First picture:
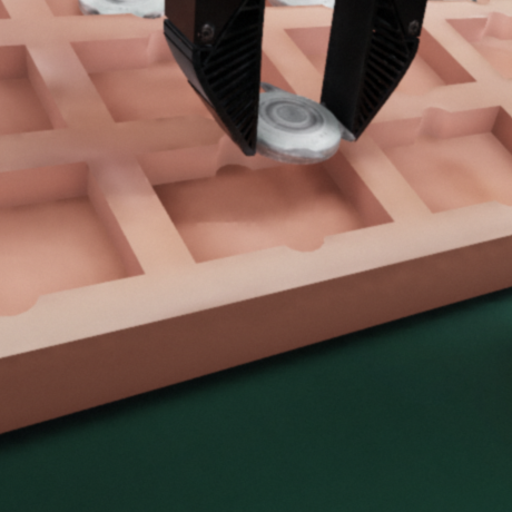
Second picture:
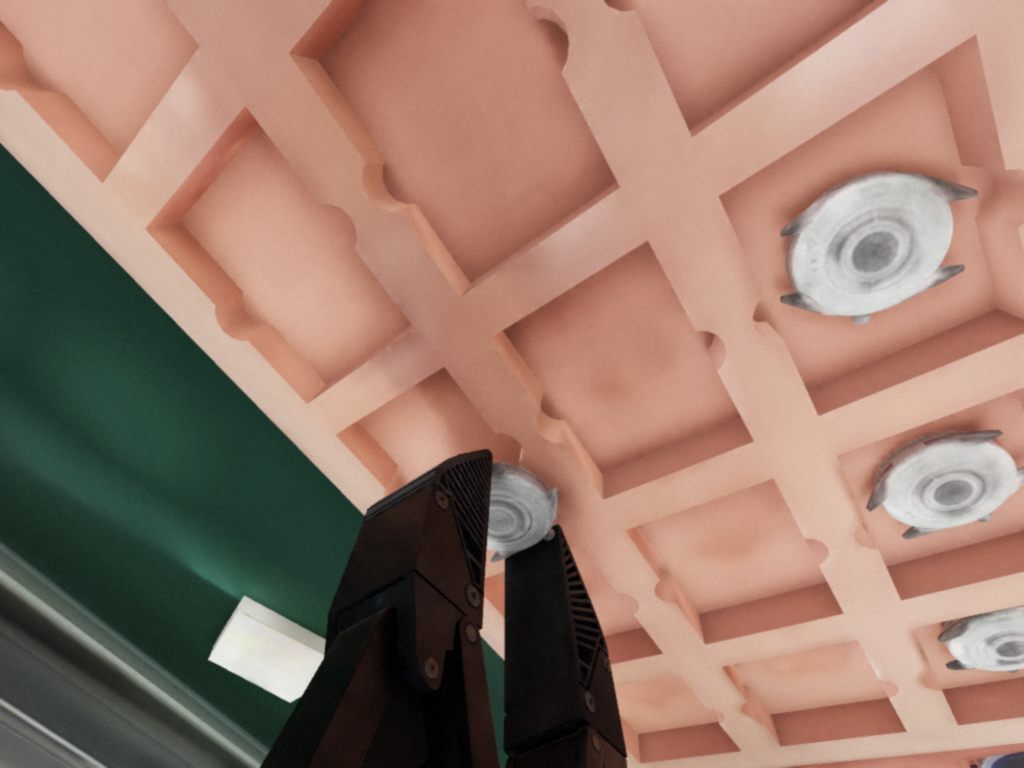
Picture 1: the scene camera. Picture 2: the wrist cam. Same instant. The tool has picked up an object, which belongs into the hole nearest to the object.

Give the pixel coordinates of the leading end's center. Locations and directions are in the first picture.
(287,136)

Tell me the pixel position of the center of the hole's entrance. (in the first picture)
(266,190)

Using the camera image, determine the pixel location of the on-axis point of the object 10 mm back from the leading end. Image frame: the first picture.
(291,115)

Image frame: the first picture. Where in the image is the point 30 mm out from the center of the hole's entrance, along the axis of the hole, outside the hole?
(275,125)

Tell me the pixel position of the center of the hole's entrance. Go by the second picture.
(448,474)

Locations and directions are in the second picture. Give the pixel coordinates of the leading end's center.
(501,500)

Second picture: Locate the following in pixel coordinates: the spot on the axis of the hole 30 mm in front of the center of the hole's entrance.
(426,527)

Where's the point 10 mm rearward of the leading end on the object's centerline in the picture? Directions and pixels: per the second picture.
(498,519)

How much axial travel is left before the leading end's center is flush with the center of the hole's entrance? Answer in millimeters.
9.7 mm

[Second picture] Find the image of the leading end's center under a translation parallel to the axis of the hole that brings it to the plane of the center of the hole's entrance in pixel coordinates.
(505,484)

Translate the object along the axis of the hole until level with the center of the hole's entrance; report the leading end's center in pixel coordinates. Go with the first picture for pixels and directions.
(284,155)

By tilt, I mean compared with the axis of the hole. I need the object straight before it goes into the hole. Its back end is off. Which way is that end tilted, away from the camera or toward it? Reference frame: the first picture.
Away from the camera.

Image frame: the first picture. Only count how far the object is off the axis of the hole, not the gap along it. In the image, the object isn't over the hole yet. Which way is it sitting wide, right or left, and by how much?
Right, 4.7 mm

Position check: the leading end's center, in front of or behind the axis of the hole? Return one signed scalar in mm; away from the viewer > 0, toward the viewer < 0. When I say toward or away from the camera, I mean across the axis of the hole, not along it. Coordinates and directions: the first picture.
24.0

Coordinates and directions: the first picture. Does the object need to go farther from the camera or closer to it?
Closer to the camera, by 24.0 mm.

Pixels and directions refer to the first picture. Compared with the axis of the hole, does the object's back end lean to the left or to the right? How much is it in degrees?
right, 2 degrees

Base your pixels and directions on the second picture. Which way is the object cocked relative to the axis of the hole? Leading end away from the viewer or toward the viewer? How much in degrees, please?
toward, 1 degree

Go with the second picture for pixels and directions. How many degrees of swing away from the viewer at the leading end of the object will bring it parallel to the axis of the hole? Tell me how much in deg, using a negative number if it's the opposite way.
1
